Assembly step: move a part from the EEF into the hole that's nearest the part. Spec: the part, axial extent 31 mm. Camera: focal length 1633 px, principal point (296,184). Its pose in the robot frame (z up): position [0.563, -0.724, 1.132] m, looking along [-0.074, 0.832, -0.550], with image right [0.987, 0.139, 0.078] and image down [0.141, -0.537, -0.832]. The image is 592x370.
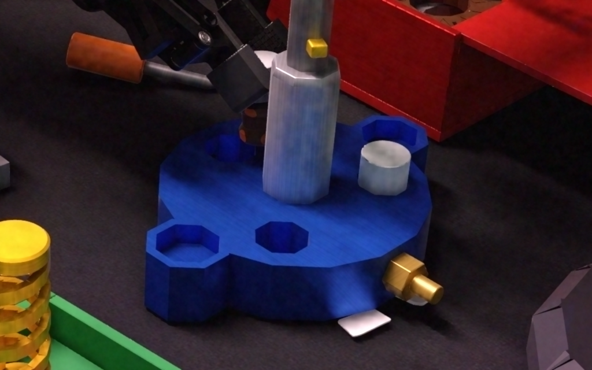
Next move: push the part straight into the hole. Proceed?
Not yet. Tilt the part's top 9 degrees to the right and 6 degrees nearer to the camera, pivoting on its bottom. Move the part 12 mm to the left. Then push it straight in.

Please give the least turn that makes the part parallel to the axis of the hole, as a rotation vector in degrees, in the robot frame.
[5, 10, 0]

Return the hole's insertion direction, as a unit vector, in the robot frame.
[0.00, 0.00, -1.00]

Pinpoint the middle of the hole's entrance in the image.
(230,148)

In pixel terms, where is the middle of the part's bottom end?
(264,137)

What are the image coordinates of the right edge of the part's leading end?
(288,135)

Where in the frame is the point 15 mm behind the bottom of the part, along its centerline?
(260,100)

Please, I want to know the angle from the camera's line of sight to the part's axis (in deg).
65 degrees

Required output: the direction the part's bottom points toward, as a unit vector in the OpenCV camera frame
[0.08, 0.89, 0.45]

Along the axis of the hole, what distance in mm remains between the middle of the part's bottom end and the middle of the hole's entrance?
6 mm

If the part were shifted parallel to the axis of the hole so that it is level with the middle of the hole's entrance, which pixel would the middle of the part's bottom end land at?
(263,150)

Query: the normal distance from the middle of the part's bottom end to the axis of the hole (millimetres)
12 mm
